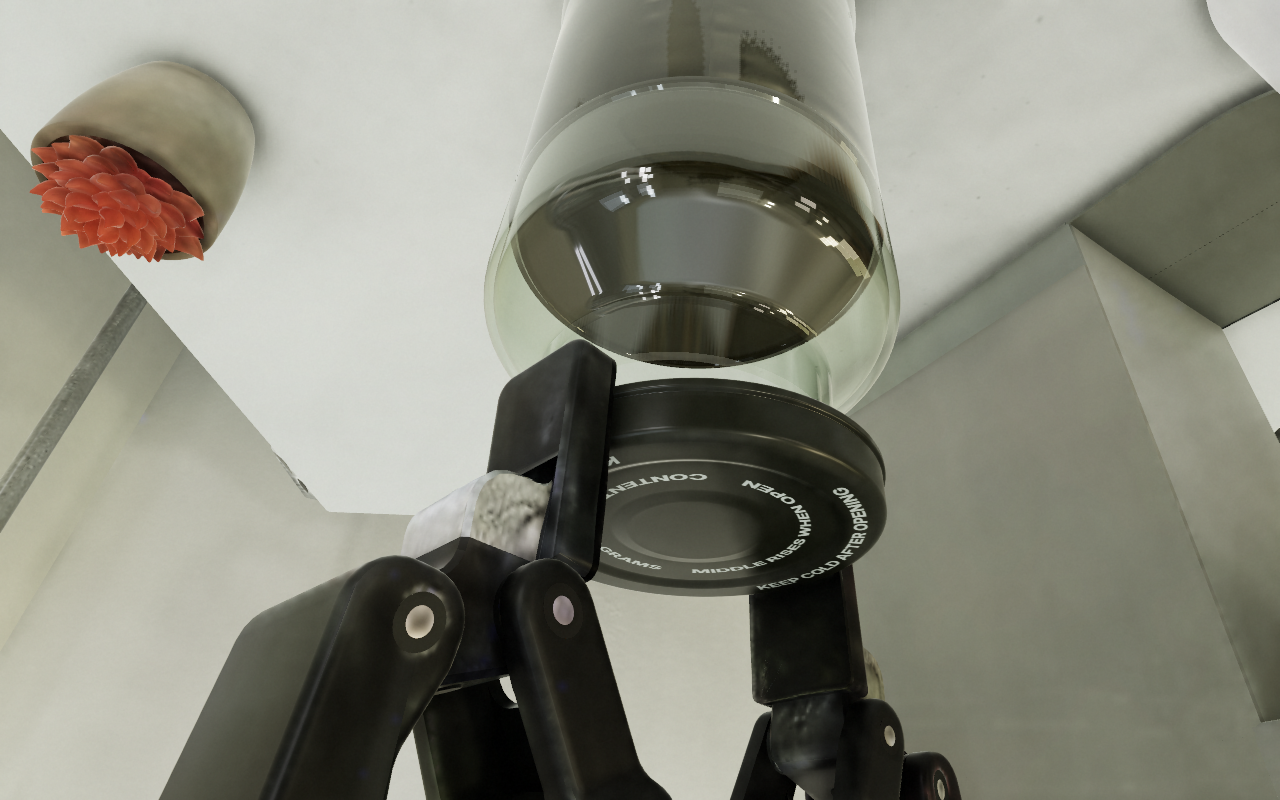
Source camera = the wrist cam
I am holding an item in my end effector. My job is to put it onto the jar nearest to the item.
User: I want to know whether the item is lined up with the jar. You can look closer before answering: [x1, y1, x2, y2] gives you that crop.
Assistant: [340, 150, 920, 730]
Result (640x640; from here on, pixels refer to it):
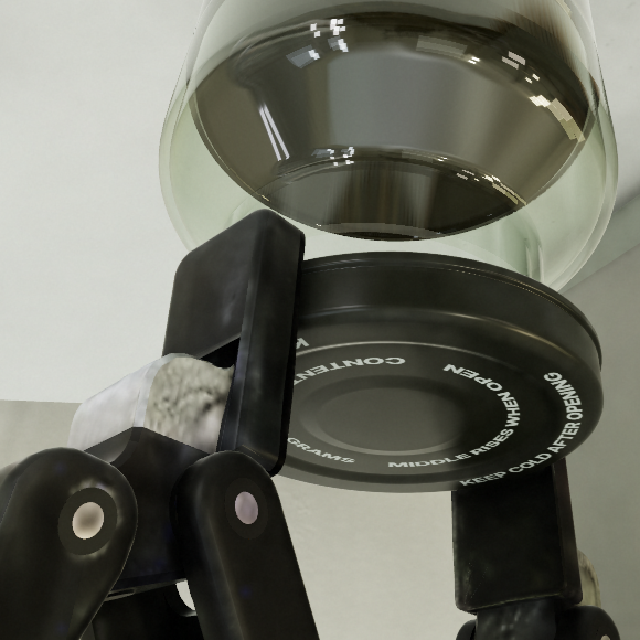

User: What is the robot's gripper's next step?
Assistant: Tilt the item's back end 2.1 degrees left and 2.6 degrees toward the camera, pivoting on its leading end. Shift the item 3.4 mm left and 3.6 mm away from the camera. Then guide it straight on.
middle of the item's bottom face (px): (391, 368)
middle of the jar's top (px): (373, 333)
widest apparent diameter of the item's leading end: 411 px
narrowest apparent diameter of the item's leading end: 199 px
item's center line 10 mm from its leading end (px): (390, 423)
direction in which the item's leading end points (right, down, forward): [0.05, -0.82, 0.57]
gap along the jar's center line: 9.1 mm
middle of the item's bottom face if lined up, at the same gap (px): (371, 378)
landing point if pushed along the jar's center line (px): (393, 323)
